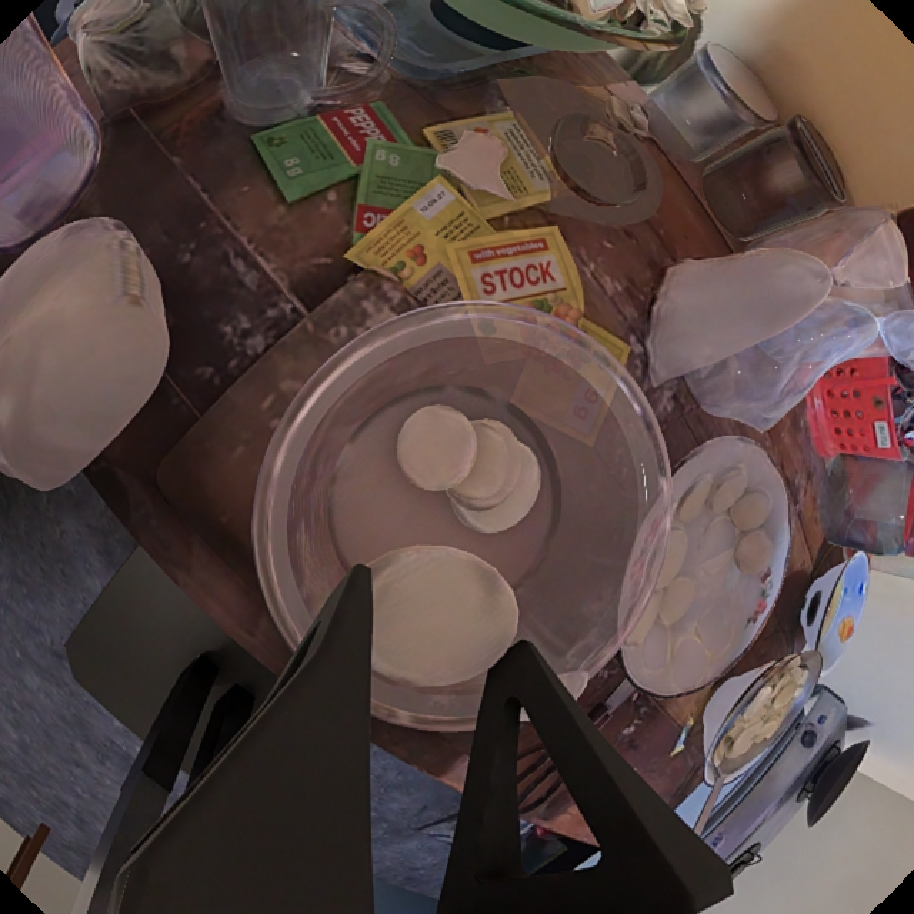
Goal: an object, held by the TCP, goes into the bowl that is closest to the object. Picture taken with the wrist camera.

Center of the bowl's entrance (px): (500, 539)
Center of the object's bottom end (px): (430, 616)
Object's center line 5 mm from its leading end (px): (435, 625)
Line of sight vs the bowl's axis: 26°
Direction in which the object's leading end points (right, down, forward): [-0.25, -0.09, 0.96]
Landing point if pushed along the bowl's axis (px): (402, 561)
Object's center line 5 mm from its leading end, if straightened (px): (435, 624)
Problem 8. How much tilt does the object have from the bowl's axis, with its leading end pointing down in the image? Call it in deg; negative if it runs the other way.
-2
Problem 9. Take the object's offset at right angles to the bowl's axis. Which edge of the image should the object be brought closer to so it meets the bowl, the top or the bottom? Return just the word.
top
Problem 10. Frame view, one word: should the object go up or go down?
up
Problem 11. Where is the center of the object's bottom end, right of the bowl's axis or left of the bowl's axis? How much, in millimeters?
37.0 mm left
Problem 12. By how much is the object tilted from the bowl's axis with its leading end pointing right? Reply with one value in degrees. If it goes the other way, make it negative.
1
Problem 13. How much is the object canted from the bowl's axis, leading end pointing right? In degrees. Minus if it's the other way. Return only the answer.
1
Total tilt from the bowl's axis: 2°
